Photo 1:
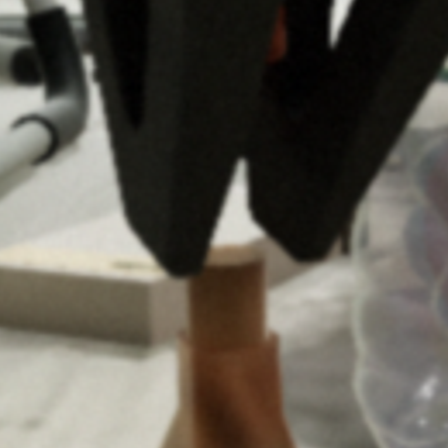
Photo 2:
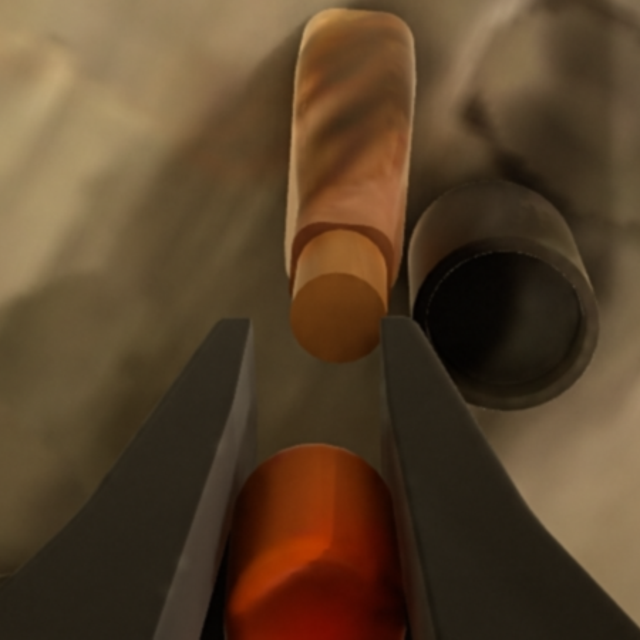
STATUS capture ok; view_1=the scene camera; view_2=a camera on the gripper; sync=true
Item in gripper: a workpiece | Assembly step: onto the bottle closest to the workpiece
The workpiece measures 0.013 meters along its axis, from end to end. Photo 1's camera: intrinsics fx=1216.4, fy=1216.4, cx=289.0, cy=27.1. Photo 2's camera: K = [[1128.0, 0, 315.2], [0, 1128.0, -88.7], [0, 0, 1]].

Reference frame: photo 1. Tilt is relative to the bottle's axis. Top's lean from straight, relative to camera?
8° away from the camera.
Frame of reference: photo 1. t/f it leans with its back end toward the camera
false
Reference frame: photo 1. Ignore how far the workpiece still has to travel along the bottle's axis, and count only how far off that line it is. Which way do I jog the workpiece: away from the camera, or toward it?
away
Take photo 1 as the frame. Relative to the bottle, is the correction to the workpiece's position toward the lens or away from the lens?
Away from the lens
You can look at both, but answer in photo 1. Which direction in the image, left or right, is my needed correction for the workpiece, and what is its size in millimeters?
Left, 0.8 mm
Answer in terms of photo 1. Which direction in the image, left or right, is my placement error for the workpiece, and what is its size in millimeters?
Right, 0.8 mm
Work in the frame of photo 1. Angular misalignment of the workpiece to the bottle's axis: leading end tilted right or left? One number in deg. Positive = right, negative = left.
0
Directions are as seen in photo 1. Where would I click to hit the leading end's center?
(227,62)
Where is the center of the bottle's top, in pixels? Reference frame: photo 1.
(226,255)
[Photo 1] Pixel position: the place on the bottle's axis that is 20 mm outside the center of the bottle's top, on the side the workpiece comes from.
(221,80)
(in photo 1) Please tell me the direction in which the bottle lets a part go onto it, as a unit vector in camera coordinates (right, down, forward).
[0.02, 1.00, 0.07]
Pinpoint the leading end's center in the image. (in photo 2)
(314,517)
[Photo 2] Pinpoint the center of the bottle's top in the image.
(338,318)
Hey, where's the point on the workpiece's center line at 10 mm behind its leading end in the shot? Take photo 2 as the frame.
(314,602)
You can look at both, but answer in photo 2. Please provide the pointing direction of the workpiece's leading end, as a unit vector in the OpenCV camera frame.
[0.00, -0.04, 1.00]
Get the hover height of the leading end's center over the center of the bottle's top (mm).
22.3 mm
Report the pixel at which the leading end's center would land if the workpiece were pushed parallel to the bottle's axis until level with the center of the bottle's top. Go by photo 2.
(328,358)
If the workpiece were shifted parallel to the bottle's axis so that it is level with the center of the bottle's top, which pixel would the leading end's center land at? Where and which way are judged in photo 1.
(233,264)
